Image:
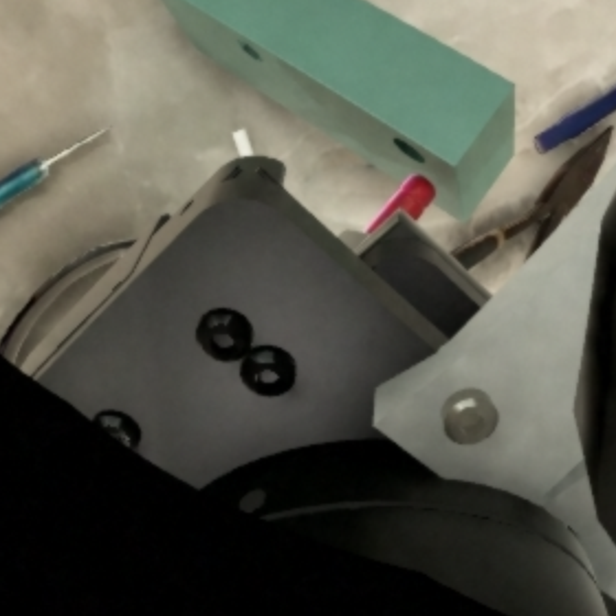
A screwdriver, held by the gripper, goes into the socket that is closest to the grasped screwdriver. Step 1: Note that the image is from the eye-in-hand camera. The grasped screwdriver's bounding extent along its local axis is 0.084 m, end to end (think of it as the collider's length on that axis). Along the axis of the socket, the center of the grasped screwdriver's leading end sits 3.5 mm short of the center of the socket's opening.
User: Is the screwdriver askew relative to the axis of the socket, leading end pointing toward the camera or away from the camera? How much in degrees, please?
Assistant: Toward, 4°

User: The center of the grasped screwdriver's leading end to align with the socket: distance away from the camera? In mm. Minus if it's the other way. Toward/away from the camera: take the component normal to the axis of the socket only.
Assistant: 2.3

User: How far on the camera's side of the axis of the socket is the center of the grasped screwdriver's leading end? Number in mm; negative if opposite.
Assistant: 2.3

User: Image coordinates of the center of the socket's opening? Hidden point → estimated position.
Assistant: (408, 150)

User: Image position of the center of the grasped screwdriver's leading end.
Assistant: (428, 179)

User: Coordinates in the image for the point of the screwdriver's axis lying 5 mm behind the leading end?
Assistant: (415, 195)

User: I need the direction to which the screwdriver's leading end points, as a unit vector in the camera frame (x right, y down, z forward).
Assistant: [0.63, -0.76, 0.12]

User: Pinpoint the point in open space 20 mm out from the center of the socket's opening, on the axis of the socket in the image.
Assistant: (360, 214)

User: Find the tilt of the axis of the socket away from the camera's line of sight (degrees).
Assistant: 76°

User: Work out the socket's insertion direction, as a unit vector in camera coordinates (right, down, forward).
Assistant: [0.60, -0.78, 0.19]

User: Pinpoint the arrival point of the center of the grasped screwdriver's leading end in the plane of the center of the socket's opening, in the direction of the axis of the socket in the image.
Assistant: (436, 168)

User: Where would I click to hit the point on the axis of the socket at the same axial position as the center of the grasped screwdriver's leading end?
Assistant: (400, 161)

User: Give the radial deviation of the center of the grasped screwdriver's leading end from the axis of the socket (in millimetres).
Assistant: 8.3 mm
